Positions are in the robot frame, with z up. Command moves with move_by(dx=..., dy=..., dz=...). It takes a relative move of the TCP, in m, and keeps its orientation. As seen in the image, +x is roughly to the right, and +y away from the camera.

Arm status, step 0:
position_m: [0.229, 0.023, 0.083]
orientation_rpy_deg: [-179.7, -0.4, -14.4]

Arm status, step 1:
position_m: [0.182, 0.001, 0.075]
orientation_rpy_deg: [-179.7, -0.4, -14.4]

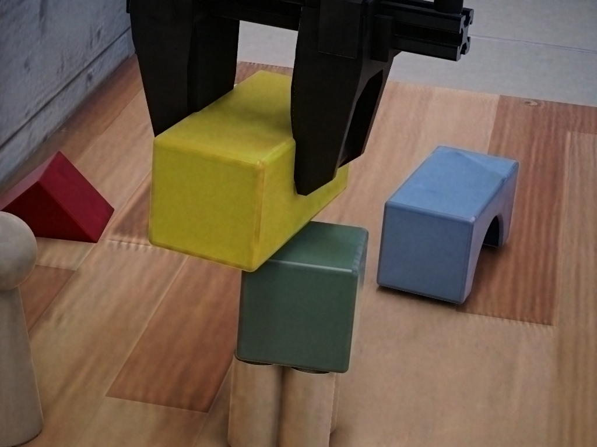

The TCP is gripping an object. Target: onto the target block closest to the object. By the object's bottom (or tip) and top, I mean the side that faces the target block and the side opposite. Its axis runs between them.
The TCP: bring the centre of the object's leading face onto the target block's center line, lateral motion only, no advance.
move_by(dx=0.015, dy=-0.003, dz=0.000)
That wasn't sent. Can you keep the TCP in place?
move_by(dx=0.000, dy=0.000, dz=0.000)
